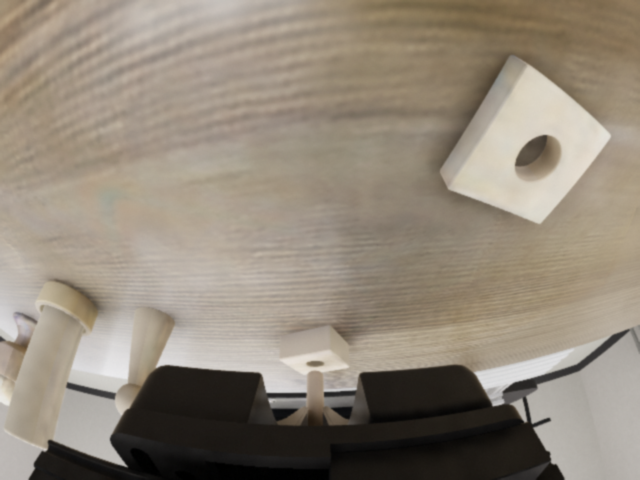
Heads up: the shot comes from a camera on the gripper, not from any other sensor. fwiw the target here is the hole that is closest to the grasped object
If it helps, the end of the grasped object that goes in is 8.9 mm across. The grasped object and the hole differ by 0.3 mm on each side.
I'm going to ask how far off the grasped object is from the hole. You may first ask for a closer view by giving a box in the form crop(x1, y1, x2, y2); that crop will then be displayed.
crop(260, 320, 370, 430)
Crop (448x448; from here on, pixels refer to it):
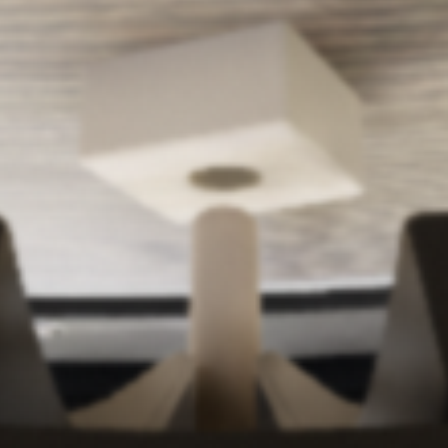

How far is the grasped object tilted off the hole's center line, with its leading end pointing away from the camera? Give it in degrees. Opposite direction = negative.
+20

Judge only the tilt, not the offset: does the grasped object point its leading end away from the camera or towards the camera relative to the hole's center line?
away

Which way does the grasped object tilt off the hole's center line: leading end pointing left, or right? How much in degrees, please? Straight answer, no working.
0 degrees
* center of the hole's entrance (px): (225, 180)
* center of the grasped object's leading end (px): (224, 223)
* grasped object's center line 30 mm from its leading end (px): (223, 414)
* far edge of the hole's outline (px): (225, 193)
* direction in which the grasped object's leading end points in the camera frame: [0.00, -0.46, 0.89]
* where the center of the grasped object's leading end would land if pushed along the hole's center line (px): (224, 181)
